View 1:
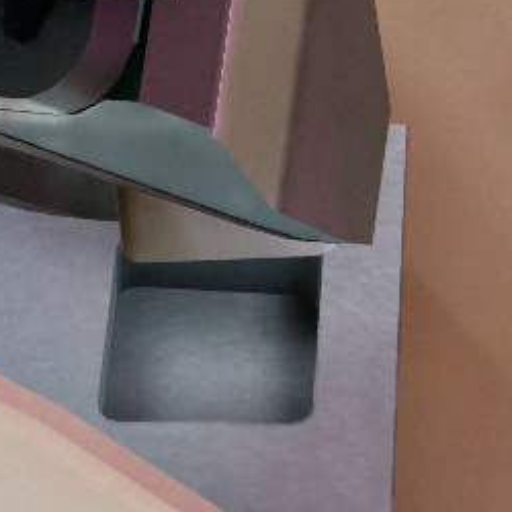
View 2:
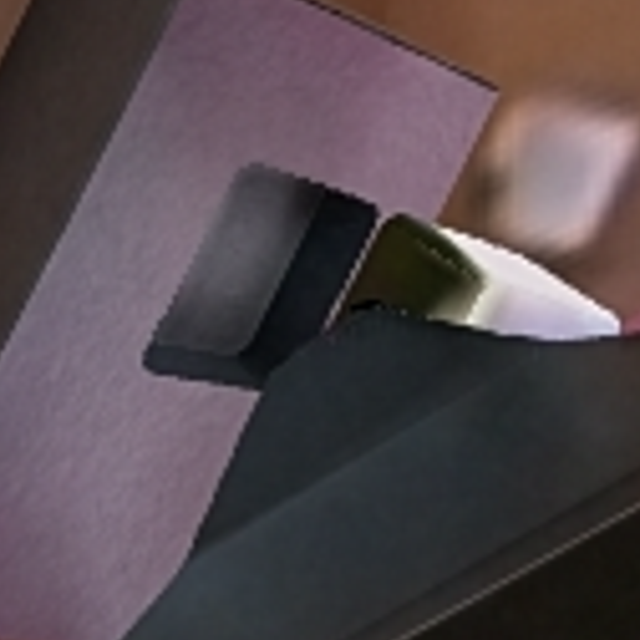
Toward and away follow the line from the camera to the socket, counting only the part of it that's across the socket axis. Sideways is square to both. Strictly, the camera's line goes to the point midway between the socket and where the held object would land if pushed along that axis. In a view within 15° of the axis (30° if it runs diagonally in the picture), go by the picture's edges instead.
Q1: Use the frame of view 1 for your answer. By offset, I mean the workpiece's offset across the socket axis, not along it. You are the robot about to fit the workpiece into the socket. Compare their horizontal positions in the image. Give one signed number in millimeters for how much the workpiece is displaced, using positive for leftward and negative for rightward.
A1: -1.5 mm
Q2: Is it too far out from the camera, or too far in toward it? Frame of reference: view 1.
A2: Too far out from the camera, 3.6 mm.
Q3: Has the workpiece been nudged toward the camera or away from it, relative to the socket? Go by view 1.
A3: Away from it
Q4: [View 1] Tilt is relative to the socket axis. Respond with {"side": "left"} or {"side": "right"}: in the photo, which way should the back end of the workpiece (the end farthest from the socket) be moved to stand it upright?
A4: {"side": "right"}
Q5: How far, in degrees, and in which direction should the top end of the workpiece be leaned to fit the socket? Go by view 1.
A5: 4.1° to the right
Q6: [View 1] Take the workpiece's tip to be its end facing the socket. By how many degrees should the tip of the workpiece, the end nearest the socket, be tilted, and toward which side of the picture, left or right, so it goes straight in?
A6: 4.1° to the left
